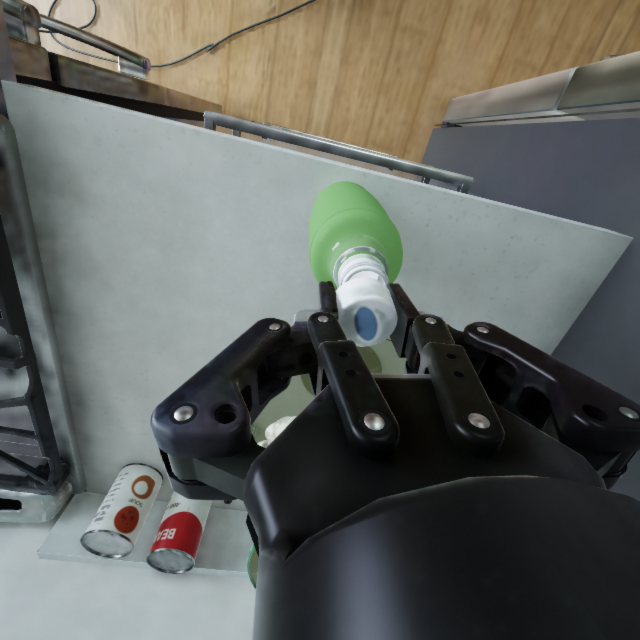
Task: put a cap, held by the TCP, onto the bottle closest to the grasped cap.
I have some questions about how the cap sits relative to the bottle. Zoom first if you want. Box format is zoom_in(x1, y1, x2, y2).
zoom_in(320, 240, 420, 340)
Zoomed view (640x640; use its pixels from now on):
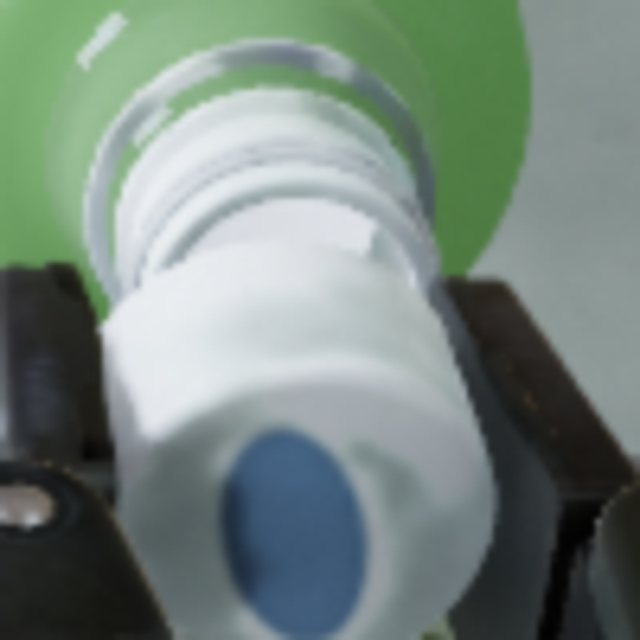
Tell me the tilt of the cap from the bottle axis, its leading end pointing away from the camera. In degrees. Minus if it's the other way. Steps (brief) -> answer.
Leading end at (261, 403)
10 mm back along its center line: (280, 481)
If it were straight, that would be at (277, 464)
The difference has a component of 18.1 px farther from the camera
At about 11.7 px/mm, that's 18.1 / 11.7 = 1.5 mm
Its tail end leans asin(1.5 / 10) = 9° that way, so its leading end points closer to the camera
Answer: -9
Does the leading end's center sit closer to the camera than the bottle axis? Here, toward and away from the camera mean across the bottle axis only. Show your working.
Leading end at (261, 403), bottle at (290, 319)
Gap along the axis ≈ 19.4 mm
Pushed straight on, it lands at (235, 302)
Its miss has a component of 31.5 px closer to the camera
Scale that way ≈ 10.47 px/mm
Offset = 31.5 / 10.47 = 3.0 mm
Answer: Yes
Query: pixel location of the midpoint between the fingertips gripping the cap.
(239, 383)
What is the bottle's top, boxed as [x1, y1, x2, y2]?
[141, 178, 440, 450]
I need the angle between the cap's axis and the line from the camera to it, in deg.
37
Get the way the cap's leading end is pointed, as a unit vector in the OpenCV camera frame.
[-0.04, -0.62, 0.78]
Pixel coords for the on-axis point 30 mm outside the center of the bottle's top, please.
(342, 486)
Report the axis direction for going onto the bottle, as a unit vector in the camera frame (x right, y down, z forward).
[-0.01, -0.49, 0.87]
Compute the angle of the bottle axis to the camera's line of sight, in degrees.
26
